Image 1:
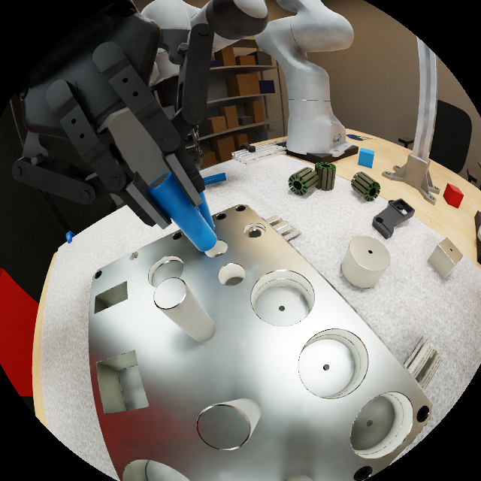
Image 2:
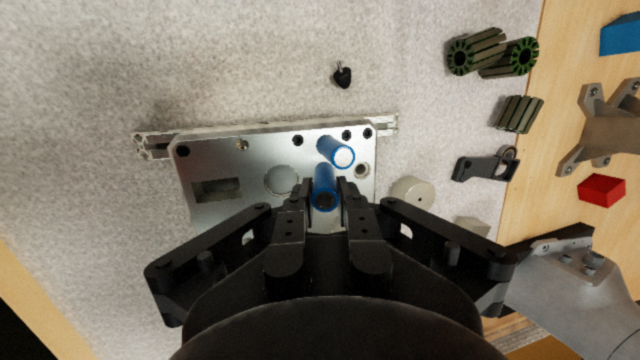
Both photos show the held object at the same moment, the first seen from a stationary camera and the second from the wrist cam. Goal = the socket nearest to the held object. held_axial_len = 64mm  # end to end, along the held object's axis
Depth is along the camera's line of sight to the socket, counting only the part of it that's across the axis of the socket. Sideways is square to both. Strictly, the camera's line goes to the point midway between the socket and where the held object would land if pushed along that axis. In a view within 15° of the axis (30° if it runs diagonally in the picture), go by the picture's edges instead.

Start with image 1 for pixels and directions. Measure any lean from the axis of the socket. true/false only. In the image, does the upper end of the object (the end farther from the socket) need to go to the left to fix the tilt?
false
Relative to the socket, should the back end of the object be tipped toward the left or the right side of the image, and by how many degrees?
Toward the right side, 14 degrees
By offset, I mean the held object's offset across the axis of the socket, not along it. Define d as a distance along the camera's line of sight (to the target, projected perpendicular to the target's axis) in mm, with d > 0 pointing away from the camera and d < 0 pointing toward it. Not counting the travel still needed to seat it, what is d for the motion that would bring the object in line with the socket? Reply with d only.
-6
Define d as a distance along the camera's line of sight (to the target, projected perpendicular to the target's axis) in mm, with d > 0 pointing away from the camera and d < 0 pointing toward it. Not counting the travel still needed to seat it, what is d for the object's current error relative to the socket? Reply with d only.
6
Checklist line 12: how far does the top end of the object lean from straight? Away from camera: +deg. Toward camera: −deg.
-2°
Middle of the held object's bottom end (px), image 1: (207, 242)
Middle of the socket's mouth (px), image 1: (215, 248)
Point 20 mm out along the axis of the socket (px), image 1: (209, 229)
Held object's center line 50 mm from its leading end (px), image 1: (171, 196)
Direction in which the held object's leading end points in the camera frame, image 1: [0.36, 0.60, 0.72]
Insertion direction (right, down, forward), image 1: [0.15, 0.72, 0.68]
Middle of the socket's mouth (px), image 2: (327, 175)
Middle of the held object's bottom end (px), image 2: (324, 170)
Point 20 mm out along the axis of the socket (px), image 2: (333, 182)
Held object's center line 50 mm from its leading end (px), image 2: (324, 192)
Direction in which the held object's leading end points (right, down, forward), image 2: [0.01, -0.35, 0.94]
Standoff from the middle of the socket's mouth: 3 mm
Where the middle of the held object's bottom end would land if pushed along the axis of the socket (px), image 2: (323, 169)
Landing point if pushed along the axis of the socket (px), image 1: (208, 245)
